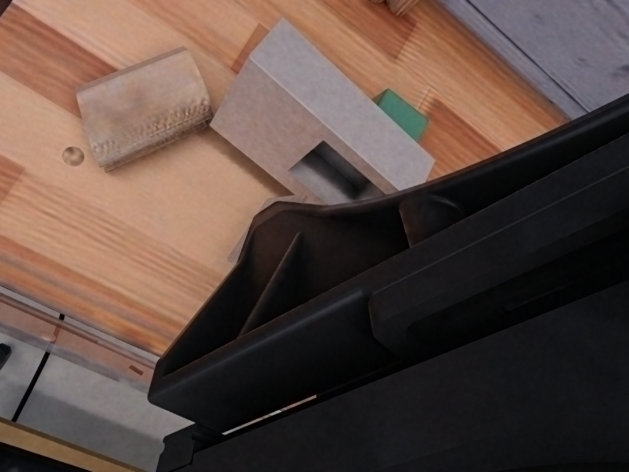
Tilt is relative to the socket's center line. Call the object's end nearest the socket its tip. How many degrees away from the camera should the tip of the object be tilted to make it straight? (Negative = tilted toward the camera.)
9°

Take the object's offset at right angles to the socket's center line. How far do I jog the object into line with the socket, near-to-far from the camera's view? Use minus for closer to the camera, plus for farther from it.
+2.0 mm

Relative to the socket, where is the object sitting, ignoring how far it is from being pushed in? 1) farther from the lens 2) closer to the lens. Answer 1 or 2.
2

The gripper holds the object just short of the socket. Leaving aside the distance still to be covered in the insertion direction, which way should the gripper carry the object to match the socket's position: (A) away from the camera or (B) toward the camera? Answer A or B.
A

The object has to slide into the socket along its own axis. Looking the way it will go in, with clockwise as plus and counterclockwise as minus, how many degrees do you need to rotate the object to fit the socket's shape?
-12°

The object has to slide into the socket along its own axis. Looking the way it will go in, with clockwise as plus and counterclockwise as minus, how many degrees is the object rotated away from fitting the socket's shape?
+12°

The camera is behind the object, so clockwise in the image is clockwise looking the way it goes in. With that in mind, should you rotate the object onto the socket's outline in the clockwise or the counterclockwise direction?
Rotate it in the counterclockwise direction.
